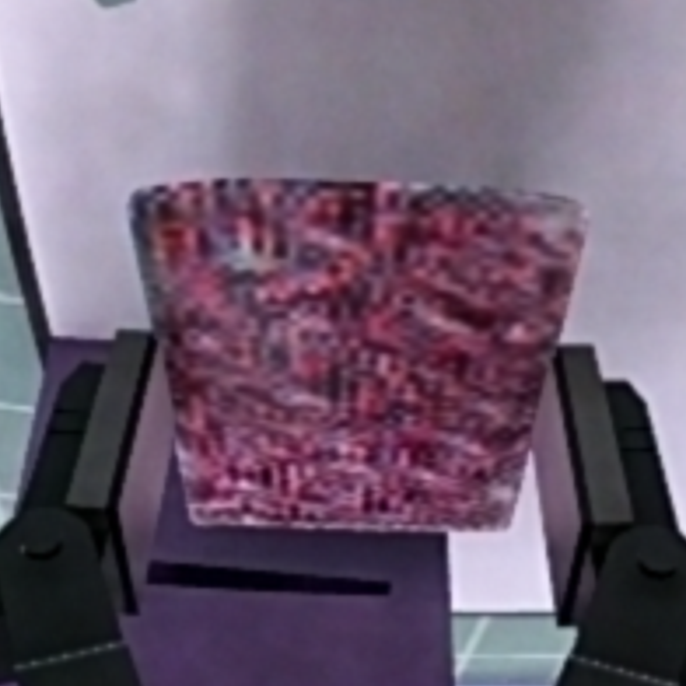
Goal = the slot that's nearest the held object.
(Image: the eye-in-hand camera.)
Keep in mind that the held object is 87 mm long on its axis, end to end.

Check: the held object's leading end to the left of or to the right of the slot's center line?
right
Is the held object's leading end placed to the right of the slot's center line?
yes
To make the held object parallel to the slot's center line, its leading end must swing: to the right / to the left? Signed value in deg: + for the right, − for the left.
-1
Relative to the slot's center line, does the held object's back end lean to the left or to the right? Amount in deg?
left, 1°
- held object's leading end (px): (350, 528)
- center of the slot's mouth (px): (232, 578)
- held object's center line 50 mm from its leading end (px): (353, 367)
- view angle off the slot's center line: 25°
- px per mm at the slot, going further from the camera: 4.6
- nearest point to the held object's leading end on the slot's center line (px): (225, 533)
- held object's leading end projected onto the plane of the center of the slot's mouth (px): (348, 573)
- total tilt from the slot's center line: 1°
